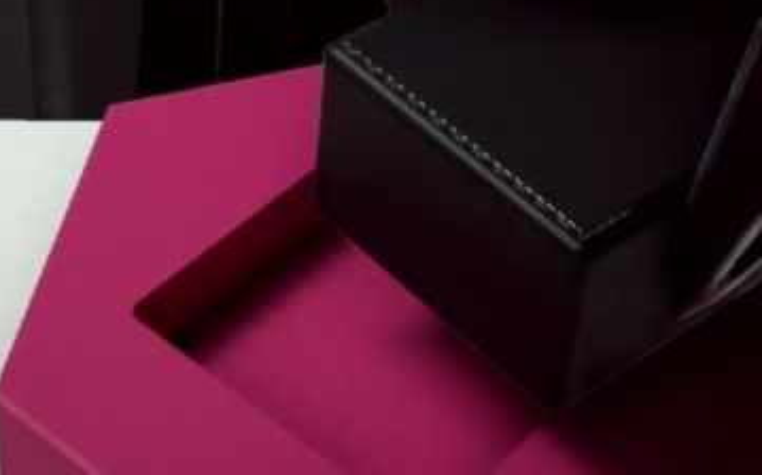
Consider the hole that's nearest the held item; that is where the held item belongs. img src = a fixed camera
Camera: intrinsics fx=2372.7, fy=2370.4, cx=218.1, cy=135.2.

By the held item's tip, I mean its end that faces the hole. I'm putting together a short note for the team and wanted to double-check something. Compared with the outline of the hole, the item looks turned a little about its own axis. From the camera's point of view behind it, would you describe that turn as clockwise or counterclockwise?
Clockwise
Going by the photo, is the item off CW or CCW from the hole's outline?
It's off 8° CW.
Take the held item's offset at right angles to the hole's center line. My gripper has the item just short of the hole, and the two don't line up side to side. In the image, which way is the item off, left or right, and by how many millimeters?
Right, 19.4 mm
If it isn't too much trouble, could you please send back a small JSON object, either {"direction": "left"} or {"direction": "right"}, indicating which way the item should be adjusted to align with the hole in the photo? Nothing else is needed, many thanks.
{"direction": "left"}
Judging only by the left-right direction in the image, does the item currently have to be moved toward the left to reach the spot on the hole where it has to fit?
Yes
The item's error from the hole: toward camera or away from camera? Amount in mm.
Away from camera, 9.7 mm.
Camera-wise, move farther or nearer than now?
Nearer
